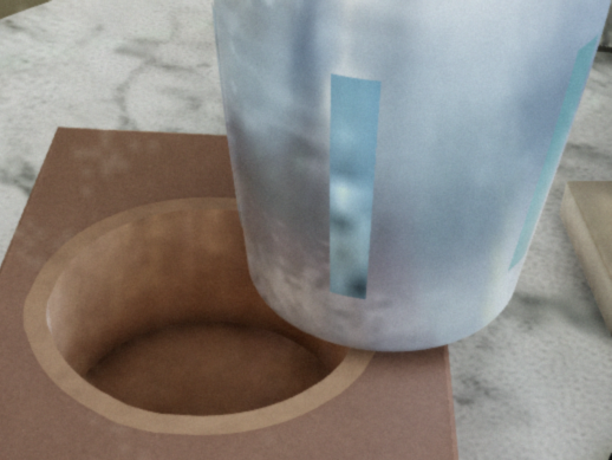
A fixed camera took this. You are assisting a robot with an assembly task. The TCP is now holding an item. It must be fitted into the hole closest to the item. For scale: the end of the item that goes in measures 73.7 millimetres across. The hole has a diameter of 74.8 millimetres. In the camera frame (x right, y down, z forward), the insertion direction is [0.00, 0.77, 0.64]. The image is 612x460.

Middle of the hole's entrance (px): x=204, y=301
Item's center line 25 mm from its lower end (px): x=386, y=183
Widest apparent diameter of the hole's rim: 314 px
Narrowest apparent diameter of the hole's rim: 206 px
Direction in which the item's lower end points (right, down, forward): [0.00, 0.78, 0.63]
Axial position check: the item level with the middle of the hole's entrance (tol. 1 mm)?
Yes
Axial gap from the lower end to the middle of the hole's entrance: 0.6 mm
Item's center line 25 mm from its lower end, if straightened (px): x=386, y=184
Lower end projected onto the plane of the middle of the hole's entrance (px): x=376, y=271
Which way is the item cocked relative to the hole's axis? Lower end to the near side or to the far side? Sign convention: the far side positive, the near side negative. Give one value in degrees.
-1
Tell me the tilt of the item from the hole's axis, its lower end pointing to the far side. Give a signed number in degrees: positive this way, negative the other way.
-1
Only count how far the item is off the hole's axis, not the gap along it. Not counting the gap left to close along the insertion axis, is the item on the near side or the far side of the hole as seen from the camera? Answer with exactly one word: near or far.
far
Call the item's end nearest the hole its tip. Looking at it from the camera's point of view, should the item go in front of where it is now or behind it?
front
